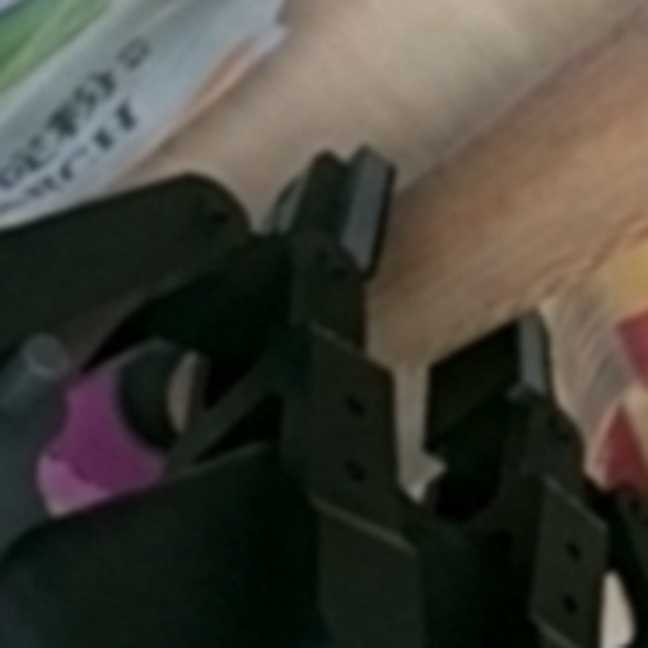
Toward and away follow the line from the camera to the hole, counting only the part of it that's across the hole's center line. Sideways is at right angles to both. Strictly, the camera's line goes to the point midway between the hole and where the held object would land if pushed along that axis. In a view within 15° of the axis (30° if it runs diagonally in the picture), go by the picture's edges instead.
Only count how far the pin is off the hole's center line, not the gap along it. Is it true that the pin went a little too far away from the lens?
Yes

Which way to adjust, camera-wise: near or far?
Near.

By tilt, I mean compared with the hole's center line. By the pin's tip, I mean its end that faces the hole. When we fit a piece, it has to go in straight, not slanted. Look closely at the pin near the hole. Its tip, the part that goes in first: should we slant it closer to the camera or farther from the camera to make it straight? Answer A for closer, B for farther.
B

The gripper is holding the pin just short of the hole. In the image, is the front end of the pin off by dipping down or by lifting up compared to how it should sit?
down

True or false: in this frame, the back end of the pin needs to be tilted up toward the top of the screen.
False

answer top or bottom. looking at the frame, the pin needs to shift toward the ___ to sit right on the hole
top
